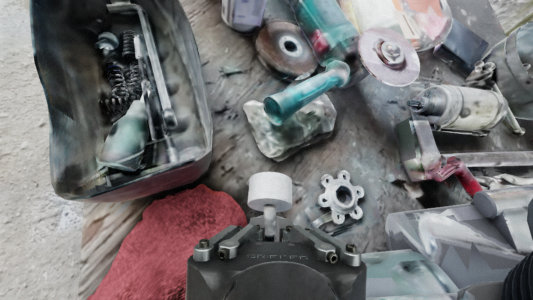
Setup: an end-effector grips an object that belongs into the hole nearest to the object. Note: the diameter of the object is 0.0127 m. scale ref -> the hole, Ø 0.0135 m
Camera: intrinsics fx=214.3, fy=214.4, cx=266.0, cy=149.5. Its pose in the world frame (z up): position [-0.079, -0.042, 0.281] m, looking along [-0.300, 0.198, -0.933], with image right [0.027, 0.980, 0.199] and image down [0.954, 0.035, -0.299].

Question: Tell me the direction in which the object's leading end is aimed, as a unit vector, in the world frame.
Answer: [-1.00, 0.06, 0.06]
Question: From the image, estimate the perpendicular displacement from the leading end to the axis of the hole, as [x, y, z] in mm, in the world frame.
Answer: [1.2, 0.5, -4.6]
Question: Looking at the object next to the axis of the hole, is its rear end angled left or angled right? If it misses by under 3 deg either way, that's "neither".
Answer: neither
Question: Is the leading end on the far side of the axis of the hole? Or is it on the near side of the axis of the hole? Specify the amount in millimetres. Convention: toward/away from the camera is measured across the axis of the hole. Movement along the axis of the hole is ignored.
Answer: Unclear from this view: probably between 17.0 mm to the near side and 3.0 mm to the near side. I'd look again from closer, or from another side.
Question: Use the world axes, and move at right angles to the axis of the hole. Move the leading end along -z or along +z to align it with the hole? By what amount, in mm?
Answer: Unclear from this view: probably between 10.0 mm -z and 2.0 mm +z. A closer look or another angle would help.
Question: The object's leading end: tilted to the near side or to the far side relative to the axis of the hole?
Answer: near side
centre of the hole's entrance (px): [269, 206]
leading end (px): [270, 206]
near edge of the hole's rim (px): [269, 203]
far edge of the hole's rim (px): [269, 207]
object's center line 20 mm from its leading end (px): [269, 226]
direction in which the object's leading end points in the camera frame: [0.04, -0.97, 0.26]
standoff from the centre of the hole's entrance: 1.5 mm
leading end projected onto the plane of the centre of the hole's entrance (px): [270, 204]
